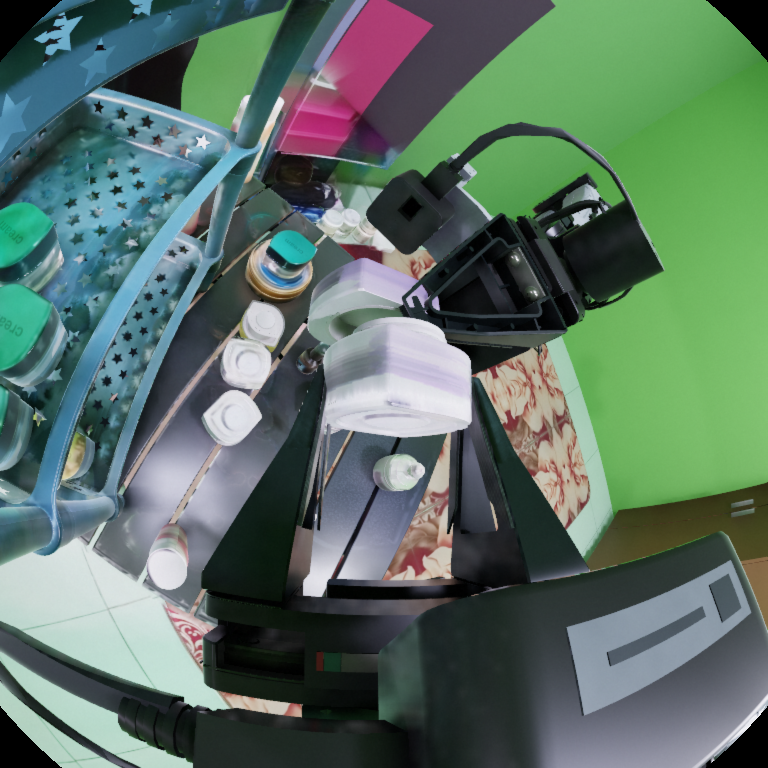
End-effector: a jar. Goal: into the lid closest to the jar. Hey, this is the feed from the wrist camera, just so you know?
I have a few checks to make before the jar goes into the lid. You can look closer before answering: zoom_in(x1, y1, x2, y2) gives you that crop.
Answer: zoom_in(290, 240, 520, 470)
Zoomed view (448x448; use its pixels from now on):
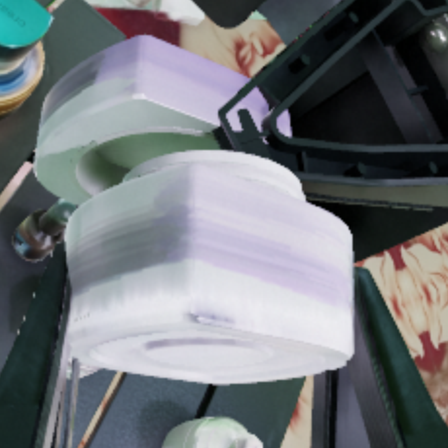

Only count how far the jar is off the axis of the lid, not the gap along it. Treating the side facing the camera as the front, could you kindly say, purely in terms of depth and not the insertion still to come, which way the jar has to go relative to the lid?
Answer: Toward the back
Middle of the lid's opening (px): (164, 178)
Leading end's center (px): (211, 193)
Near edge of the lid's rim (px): (162, 132)
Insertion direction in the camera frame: [0.01, -0.95, 0.31]
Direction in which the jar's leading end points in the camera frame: [0.03, -0.95, 0.30]
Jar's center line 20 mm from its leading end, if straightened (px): (211, 290)
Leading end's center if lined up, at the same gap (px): (163, 209)
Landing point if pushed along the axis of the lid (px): (211, 160)
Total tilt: 1 deg
